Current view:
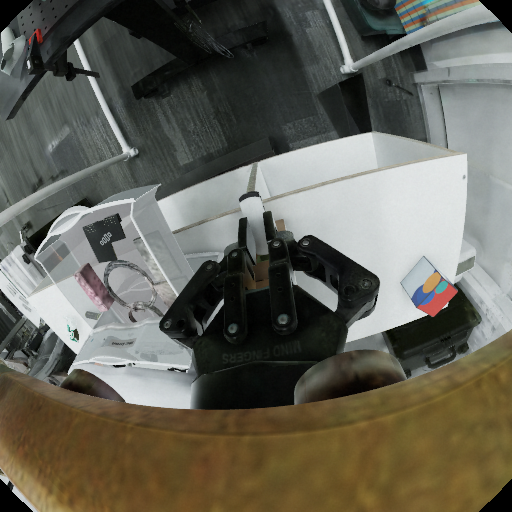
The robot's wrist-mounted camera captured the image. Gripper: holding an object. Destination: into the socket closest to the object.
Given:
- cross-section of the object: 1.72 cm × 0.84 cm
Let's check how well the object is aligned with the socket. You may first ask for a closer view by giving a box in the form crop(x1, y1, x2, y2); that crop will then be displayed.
crop(200, 190, 300, 290)
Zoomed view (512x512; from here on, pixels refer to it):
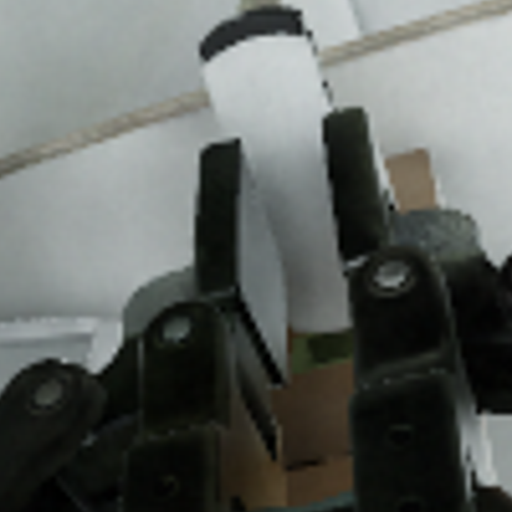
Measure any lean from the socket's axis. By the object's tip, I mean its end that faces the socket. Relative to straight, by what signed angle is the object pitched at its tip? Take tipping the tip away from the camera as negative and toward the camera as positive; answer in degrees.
+7°
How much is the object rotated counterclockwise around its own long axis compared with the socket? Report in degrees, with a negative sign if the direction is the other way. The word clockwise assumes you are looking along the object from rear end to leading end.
0
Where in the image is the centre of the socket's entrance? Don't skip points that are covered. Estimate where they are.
(355, 340)
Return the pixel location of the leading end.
(348, 327)
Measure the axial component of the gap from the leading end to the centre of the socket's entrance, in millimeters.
4
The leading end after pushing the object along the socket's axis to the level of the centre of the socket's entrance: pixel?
(354, 346)
